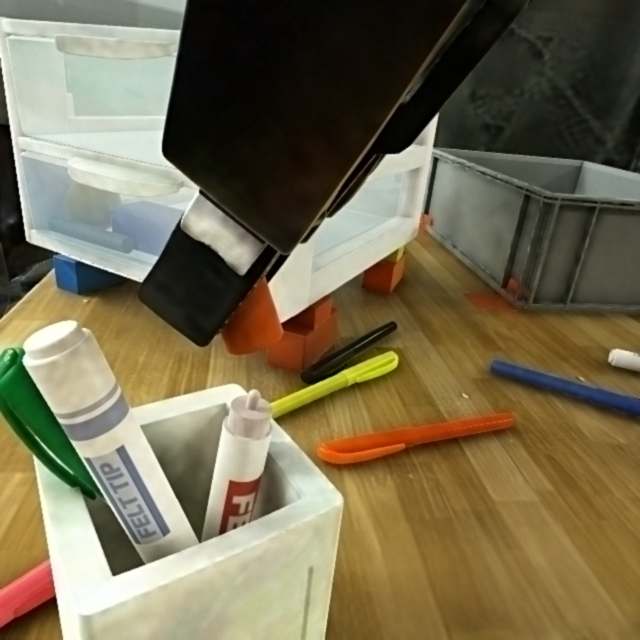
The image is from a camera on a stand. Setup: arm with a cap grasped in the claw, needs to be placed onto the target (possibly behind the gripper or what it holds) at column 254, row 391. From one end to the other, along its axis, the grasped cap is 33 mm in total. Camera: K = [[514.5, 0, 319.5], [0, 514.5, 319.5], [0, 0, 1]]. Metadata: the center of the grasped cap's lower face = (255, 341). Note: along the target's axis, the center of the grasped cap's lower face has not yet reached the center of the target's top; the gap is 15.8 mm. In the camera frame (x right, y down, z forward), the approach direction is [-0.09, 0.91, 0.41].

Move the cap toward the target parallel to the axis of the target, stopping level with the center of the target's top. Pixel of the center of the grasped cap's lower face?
(253, 391)
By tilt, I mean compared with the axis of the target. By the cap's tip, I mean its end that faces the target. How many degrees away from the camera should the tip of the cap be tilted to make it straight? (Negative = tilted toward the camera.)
5.8°
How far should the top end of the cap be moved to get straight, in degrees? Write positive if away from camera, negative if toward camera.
-5.8°
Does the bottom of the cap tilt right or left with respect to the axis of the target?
Right
